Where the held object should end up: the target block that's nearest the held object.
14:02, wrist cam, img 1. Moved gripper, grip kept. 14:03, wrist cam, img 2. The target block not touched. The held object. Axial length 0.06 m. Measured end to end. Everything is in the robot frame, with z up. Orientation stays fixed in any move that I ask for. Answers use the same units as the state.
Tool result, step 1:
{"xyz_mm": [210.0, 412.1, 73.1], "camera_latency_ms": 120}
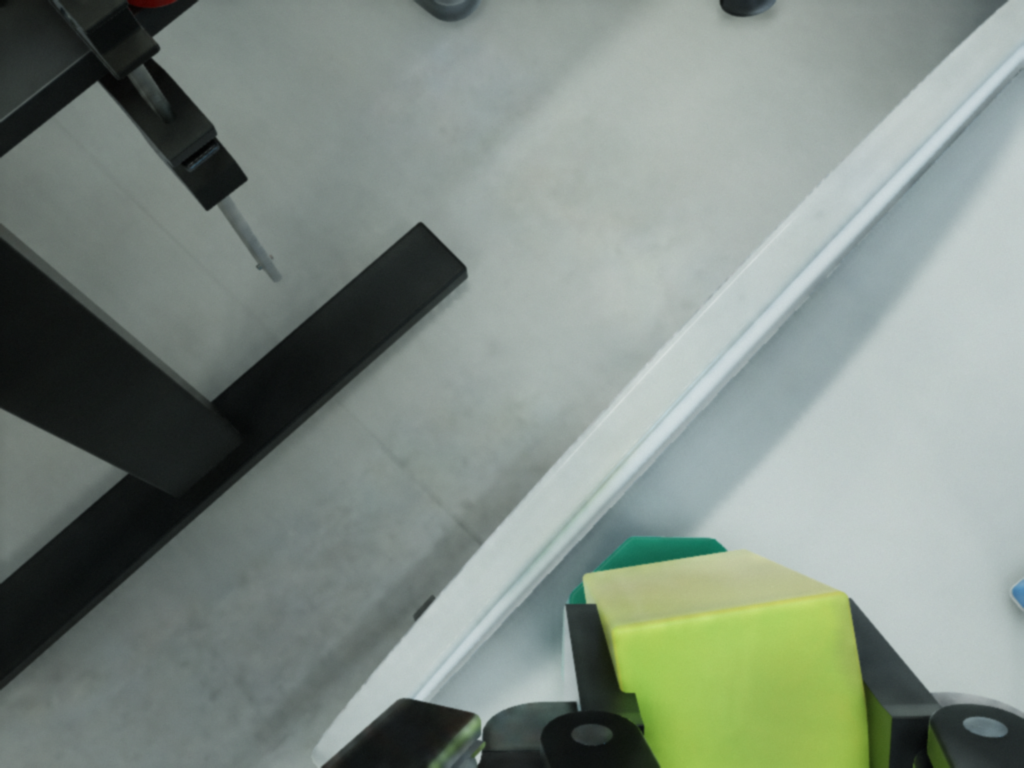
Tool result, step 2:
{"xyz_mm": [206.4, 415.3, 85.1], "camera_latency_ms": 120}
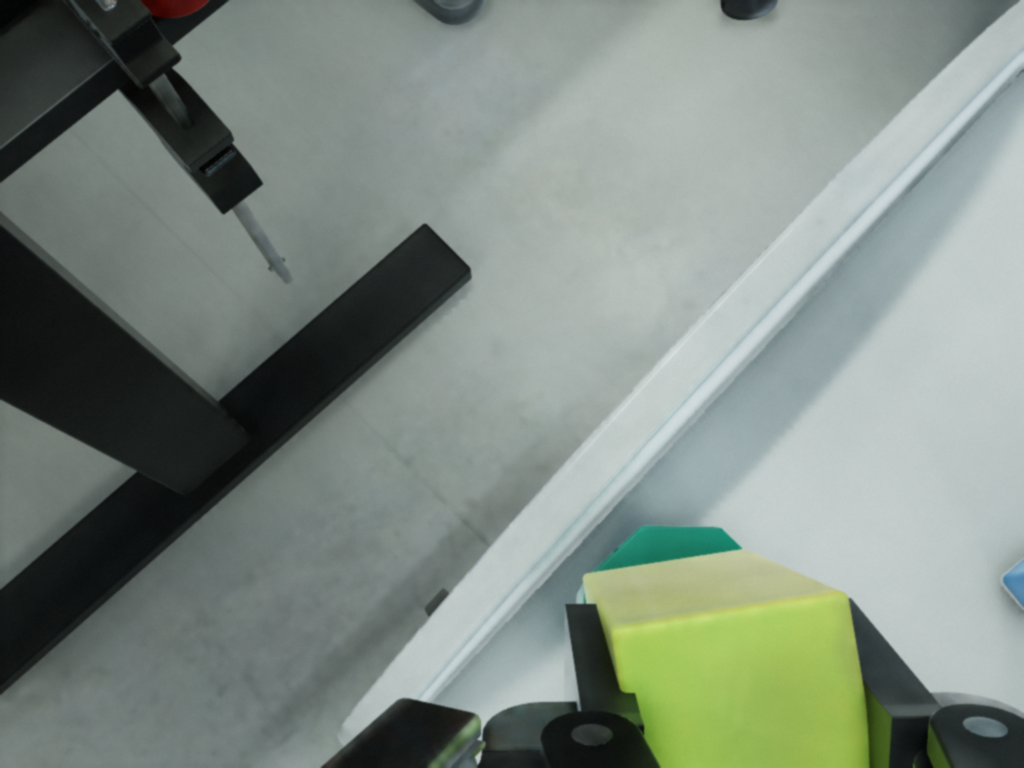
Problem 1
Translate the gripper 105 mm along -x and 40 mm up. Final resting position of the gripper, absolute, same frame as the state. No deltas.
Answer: [101.4, 415.3, 125.1]
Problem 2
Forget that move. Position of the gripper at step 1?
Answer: [210.0, 412.1, 73.1]
